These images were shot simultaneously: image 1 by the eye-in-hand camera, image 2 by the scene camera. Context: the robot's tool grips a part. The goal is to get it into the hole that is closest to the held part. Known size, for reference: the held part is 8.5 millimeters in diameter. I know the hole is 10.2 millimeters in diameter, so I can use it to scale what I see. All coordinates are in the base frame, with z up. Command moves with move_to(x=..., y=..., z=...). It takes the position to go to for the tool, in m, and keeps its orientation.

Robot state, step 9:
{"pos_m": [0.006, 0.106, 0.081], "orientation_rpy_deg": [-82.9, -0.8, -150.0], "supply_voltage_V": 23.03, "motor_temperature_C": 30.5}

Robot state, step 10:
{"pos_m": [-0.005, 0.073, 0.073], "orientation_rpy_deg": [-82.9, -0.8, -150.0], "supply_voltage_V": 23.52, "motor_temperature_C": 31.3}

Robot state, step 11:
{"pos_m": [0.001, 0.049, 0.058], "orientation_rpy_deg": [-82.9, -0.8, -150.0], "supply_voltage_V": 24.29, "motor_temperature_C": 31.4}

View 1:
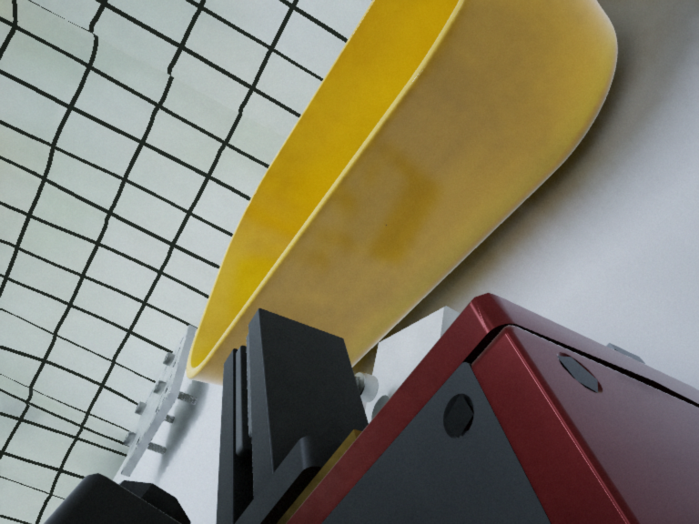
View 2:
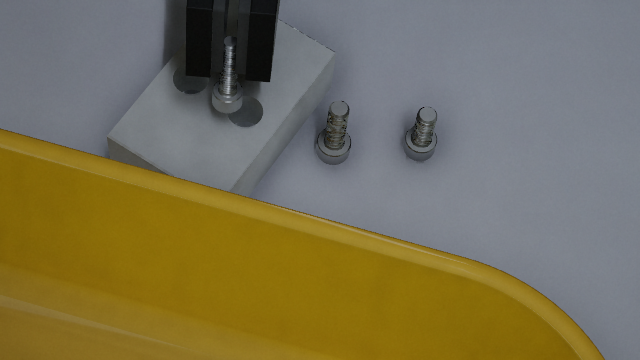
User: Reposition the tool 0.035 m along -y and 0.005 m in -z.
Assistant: move_to(x=0.001, y=0.014, z=0.053)
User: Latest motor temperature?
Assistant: 31.4 C
